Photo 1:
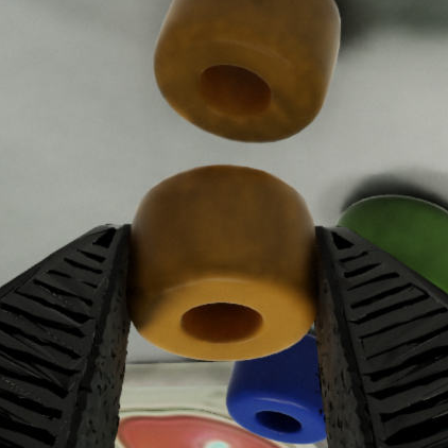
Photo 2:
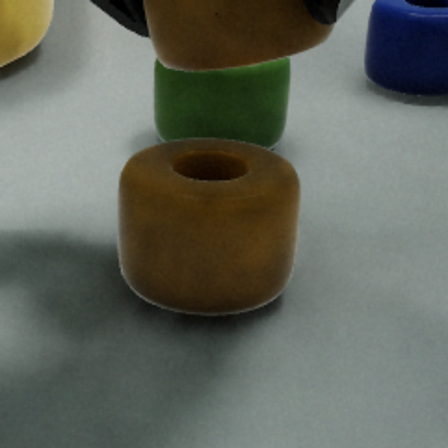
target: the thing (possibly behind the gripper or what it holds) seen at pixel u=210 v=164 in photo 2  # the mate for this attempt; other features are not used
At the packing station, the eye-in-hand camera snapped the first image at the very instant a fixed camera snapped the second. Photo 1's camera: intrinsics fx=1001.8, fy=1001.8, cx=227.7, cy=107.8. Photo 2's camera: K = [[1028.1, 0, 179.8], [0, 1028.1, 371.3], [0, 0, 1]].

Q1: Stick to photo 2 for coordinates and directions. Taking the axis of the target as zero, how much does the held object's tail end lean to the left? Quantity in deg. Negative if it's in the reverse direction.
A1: 12
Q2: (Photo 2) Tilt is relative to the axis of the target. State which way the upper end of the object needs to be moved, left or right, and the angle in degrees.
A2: Right, 12 degrees
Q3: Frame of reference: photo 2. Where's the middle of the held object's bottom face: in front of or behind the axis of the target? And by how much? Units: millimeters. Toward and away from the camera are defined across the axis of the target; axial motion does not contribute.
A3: 11 mm behind
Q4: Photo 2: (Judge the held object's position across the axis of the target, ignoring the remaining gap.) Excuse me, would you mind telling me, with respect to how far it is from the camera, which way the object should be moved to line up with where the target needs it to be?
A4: Nearer the camera
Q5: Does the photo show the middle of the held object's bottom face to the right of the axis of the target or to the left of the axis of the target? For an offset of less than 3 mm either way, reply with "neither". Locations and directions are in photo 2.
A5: right
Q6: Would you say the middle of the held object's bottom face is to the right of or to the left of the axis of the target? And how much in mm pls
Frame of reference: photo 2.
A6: 4 mm right
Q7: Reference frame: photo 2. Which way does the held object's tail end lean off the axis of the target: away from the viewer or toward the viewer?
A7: away
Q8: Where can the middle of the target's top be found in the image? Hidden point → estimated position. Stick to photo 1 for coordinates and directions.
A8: (233, 92)
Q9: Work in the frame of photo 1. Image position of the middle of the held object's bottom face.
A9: (223, 211)
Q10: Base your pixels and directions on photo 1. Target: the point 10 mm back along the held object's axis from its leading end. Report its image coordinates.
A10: (222, 268)
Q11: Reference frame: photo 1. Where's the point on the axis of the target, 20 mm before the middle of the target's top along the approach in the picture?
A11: (200, 197)
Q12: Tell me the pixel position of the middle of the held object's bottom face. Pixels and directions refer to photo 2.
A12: (246, 53)
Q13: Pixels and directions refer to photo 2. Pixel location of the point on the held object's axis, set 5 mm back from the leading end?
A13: (241, 18)
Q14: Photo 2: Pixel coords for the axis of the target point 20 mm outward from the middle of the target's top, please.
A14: (216, 28)
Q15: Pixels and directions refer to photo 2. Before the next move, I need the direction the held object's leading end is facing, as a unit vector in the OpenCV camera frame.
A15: [0.17, 0.89, 0.43]
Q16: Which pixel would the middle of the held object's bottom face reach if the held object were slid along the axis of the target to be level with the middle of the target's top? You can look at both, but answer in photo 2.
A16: (241, 139)
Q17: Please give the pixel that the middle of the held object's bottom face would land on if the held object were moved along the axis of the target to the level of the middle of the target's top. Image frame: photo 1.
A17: (243, 143)
